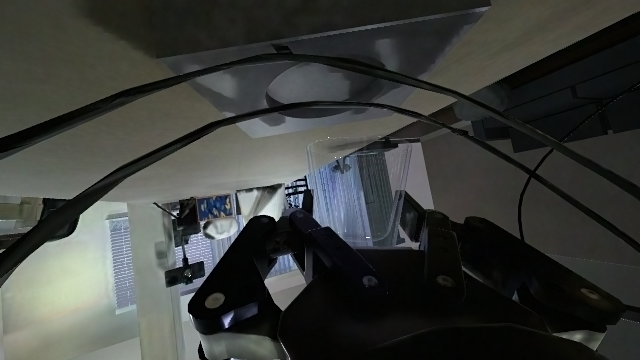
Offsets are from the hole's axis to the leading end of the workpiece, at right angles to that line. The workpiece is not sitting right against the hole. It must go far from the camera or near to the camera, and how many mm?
Near to the camera, by 24.0 mm.
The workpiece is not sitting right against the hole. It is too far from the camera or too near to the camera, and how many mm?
Too far from the camera, by 24.0 mm.
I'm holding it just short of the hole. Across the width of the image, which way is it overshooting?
To the right.
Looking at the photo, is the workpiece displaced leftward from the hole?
No
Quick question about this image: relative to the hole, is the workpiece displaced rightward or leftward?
It's displaced rightward.
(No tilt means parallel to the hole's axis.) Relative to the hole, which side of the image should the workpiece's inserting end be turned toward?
Left
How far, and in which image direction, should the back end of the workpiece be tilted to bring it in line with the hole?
11° to the right
